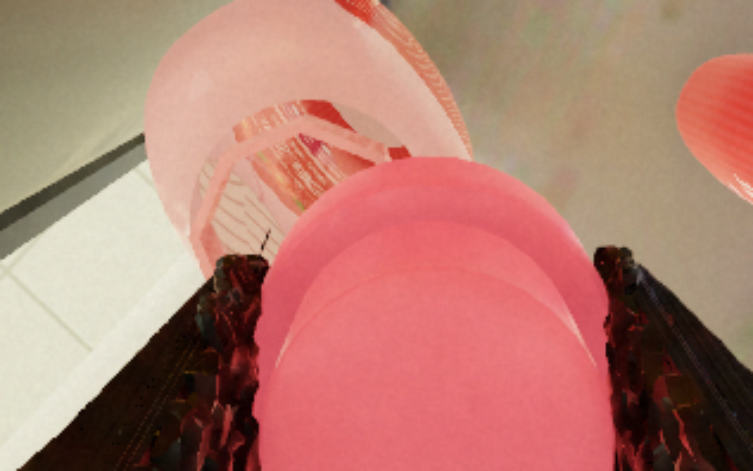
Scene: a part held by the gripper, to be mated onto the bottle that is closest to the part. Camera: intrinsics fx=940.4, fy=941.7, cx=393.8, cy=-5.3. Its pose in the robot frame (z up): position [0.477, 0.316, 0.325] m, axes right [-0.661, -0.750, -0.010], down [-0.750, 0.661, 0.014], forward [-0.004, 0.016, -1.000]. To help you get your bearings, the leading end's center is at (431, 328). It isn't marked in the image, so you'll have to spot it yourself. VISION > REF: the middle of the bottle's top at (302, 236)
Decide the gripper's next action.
Shift the part 16.6 mm left. Then slide it straight on.
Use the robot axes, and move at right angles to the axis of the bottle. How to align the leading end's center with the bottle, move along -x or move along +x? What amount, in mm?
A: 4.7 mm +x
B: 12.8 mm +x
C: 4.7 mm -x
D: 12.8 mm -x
B
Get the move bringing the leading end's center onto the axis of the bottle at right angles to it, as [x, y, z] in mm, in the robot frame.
[12.8, 10.5, 0.0]
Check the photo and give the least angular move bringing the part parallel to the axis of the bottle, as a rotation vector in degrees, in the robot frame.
[0, -2, 0]
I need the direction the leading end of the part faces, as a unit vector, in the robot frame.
[-0.03, 0.00, -1.00]
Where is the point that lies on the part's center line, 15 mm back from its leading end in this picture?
(433, 386)
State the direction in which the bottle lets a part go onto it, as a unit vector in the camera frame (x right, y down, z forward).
[0.01, -0.01, 1.00]
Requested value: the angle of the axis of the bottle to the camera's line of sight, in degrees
16
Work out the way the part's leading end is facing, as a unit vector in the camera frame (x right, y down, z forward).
[0.03, 0.01, 1.00]
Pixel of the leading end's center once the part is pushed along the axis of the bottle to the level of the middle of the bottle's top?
(425, 256)
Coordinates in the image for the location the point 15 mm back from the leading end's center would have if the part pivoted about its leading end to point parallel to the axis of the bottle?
(436, 389)
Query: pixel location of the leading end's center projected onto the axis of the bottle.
(276, 302)
